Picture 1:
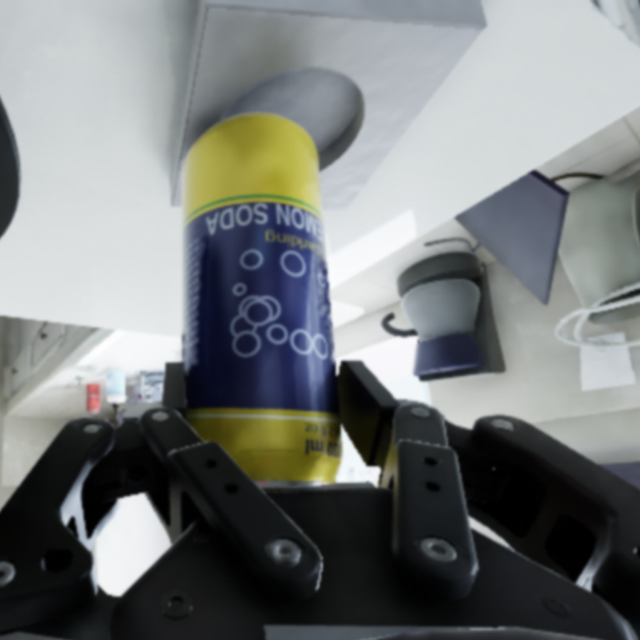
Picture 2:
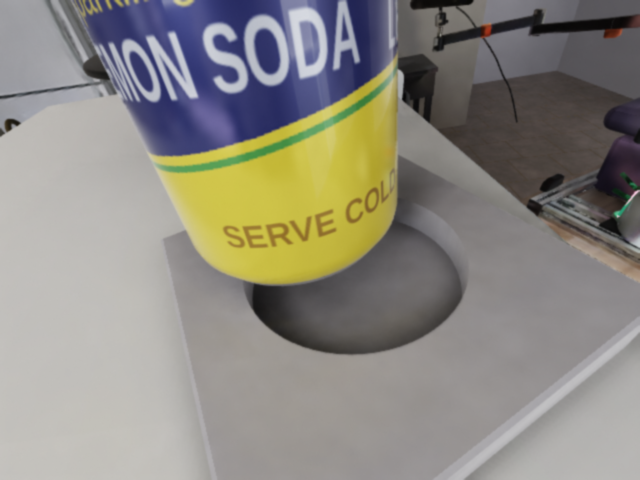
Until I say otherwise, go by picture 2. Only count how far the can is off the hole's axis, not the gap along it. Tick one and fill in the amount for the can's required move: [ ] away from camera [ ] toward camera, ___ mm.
Toward camera, 10.3 mm
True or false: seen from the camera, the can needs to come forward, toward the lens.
True
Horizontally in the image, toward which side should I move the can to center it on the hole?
The right.
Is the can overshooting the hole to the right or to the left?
left
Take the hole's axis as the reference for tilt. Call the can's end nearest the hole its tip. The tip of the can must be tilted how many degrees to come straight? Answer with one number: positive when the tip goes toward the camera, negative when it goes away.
-3°
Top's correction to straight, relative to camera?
3° toward the camera.
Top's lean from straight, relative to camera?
3° away from the camera.
